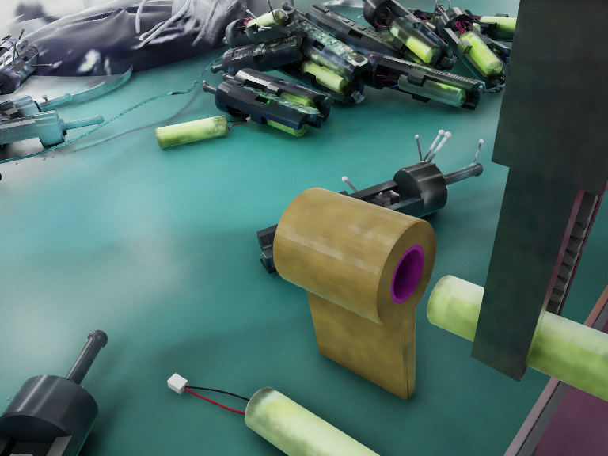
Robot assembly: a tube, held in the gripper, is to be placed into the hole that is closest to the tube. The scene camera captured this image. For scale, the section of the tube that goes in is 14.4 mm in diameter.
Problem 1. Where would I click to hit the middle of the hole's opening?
x=408, y=274
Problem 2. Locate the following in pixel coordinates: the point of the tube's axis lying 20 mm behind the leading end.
x=507, y=326
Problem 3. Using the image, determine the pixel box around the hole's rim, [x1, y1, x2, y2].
[393, 249, 421, 299]
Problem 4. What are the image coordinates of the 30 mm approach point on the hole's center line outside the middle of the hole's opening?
x=509, y=314
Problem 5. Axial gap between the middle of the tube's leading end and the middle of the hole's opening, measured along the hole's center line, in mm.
10 mm
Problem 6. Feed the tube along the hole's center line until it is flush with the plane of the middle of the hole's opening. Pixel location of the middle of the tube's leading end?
x=406, y=285
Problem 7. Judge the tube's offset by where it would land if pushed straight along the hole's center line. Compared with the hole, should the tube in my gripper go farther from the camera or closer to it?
It should go closer to the camera.
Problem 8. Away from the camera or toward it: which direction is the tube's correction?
Toward the camera.
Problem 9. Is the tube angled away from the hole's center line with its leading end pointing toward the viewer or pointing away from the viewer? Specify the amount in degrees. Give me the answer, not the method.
1 degree toward
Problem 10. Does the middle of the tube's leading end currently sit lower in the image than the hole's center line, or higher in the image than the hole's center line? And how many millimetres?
3 mm lower
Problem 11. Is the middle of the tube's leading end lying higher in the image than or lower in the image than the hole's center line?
lower
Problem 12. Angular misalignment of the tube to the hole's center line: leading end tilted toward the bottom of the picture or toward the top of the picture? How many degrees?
0 degrees
